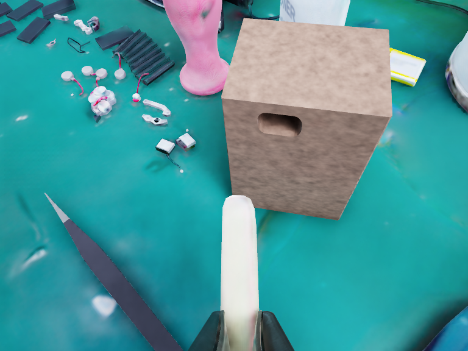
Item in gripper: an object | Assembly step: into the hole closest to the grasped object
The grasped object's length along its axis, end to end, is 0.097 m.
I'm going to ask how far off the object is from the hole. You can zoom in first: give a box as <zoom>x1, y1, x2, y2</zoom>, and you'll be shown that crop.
<zoom>130, 20, 390, 280</zoom>
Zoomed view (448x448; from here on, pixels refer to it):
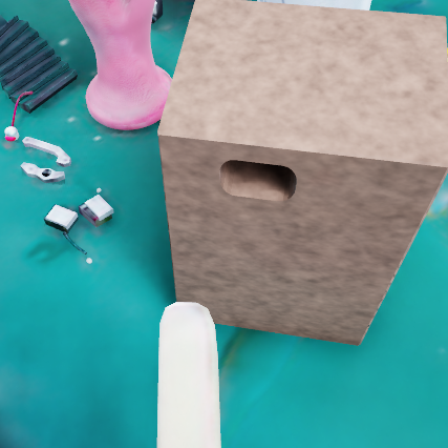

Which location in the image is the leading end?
[186, 304]

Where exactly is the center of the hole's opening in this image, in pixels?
[257, 181]

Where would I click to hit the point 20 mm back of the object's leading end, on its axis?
[186, 418]

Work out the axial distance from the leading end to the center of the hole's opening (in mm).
28.3 mm

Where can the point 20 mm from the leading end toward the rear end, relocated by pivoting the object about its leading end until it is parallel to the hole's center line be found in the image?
[163, 411]

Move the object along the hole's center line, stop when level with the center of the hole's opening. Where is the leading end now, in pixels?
[212, 182]

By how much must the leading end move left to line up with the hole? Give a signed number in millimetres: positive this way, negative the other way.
-8.8

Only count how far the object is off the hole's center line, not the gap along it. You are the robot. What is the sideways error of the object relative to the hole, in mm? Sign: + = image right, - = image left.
-8.8 mm

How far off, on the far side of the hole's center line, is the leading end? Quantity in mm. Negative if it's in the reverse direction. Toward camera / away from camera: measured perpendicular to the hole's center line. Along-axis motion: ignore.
2.8

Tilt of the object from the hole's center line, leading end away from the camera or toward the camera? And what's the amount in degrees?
Toward, 10°

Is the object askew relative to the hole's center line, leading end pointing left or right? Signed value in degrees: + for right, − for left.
-11

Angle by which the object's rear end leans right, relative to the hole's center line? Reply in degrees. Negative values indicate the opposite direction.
11
